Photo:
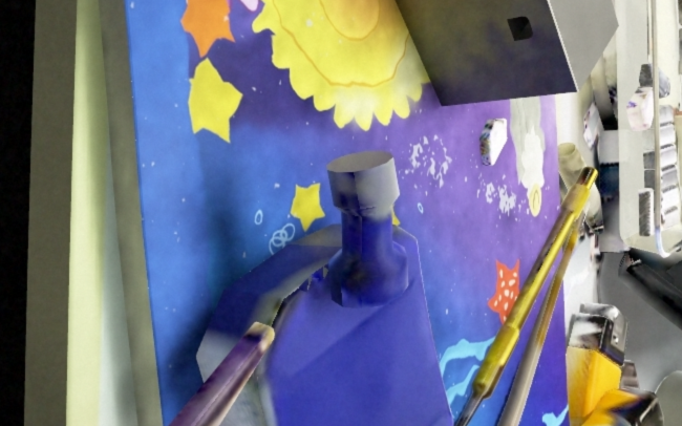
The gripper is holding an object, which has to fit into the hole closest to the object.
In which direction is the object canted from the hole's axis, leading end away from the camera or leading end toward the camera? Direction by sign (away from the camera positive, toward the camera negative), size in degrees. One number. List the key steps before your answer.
If it were straight, the object would be seen about 68° from end-on
It's seen about 66° from end-on
Its rear end leans 68 - 66 = 2° toward the camera, so its leading end points away from the camera
Final answer: +2
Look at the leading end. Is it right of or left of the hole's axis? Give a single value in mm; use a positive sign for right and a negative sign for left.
-3.4
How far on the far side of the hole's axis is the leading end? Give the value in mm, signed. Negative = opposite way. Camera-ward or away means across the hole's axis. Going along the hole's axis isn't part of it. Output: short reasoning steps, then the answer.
Leading end at [268, 327], hole at [520, 28]
Gap along the axis ≈ 87.9 mm
Pushed straight in, it lands at [496, 34]
Its miss has a component of 19.1 px away from the camera
Scale that way ≈ 3.88 px/mm
Offset = 19.1 / 3.88 = 4.9 mm
Final answer: +4.9
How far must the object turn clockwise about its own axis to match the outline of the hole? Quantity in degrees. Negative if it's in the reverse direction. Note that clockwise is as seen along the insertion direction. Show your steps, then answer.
Across its leading end, its midline runs from [259, 324] to [277, 330]
Matched to the hole, that would run from [260, 326] to [275, 328]
So it's rolled about 16° clockwise
Final answer: -16
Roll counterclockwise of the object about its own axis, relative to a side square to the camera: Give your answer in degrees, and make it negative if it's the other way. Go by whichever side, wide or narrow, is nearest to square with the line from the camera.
+36
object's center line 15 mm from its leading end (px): [210, 408]
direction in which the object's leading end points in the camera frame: [0.51, -0.64, 0.57]
